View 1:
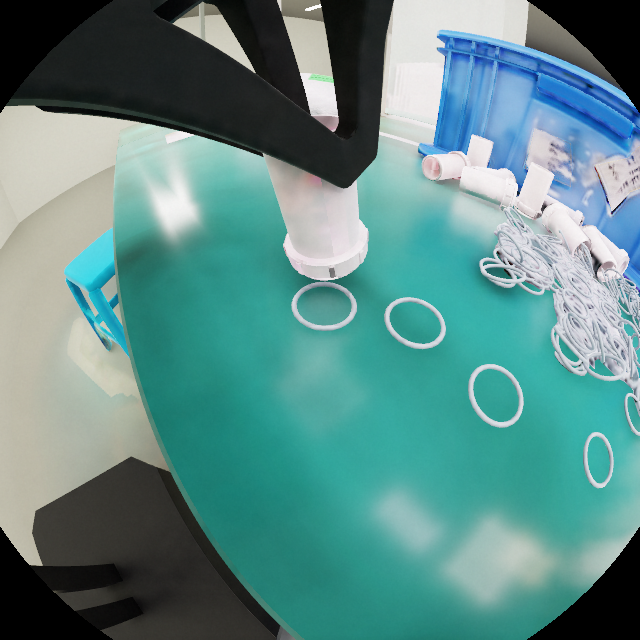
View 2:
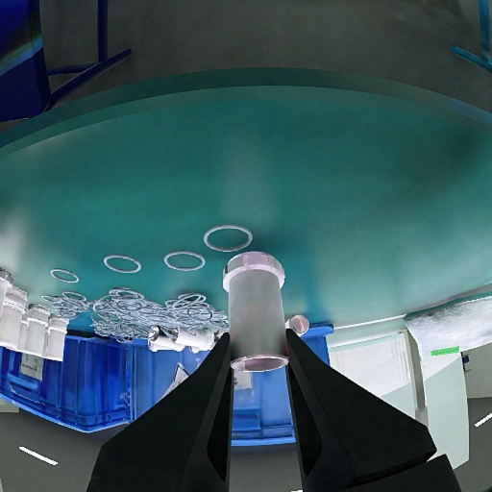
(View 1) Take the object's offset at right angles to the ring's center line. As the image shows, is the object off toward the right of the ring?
Yes

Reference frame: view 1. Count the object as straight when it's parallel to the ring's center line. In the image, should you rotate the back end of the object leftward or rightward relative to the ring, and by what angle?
Rightward, 9°

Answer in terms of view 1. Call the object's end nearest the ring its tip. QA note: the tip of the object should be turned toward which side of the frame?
Left

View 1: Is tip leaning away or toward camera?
away

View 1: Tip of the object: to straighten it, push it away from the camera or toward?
Toward

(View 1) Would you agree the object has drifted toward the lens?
No

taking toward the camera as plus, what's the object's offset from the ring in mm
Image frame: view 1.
-15.7 mm

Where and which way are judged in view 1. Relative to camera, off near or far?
Far
